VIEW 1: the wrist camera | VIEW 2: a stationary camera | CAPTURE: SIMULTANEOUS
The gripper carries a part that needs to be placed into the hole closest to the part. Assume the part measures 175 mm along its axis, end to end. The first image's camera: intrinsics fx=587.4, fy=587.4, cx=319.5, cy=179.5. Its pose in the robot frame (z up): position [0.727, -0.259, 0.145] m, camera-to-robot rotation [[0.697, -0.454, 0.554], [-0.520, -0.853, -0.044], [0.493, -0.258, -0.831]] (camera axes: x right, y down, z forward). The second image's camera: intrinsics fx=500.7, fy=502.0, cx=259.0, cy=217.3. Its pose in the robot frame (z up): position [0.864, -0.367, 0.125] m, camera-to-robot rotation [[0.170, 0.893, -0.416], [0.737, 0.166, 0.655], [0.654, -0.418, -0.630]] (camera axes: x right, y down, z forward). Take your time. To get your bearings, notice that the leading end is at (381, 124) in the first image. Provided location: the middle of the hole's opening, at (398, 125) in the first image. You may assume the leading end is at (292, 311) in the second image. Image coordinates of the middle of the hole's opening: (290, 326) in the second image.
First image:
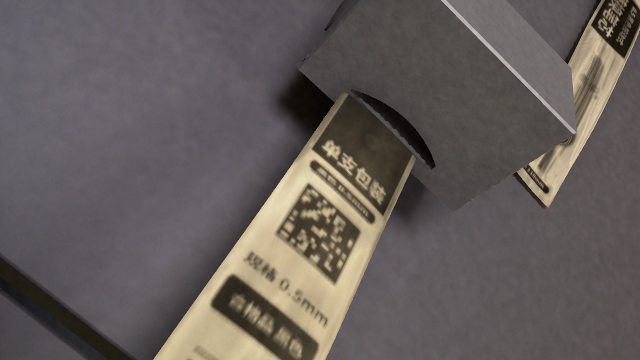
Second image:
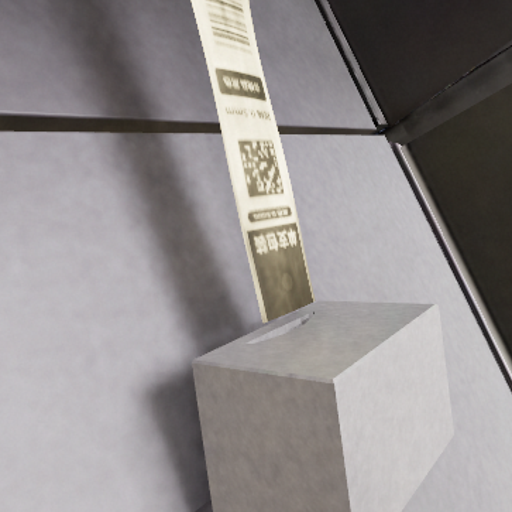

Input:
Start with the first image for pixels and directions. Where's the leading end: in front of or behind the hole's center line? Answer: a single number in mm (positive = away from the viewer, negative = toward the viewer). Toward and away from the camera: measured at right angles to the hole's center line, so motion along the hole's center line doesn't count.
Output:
0
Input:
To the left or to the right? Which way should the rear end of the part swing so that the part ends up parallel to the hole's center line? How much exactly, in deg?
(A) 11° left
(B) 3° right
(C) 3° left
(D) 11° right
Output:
B
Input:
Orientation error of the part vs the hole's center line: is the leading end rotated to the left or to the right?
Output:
Right
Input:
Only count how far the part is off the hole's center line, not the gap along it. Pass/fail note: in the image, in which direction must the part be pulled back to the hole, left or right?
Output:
Right
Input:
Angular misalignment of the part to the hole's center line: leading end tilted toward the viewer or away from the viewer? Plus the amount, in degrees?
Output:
Toward, 5°
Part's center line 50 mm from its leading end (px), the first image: (306, 257)
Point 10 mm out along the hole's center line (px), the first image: (390, 144)
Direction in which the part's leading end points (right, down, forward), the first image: [0.37, -0.60, 0.71]
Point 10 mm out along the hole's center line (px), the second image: (285, 291)
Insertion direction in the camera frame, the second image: [0.13, 0.99, 0.04]
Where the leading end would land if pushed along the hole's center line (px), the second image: (294, 322)
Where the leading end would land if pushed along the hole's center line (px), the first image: (384, 118)
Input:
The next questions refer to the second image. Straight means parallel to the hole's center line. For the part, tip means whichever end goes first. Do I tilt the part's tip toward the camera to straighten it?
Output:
No.
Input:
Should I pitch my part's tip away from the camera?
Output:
Yes.
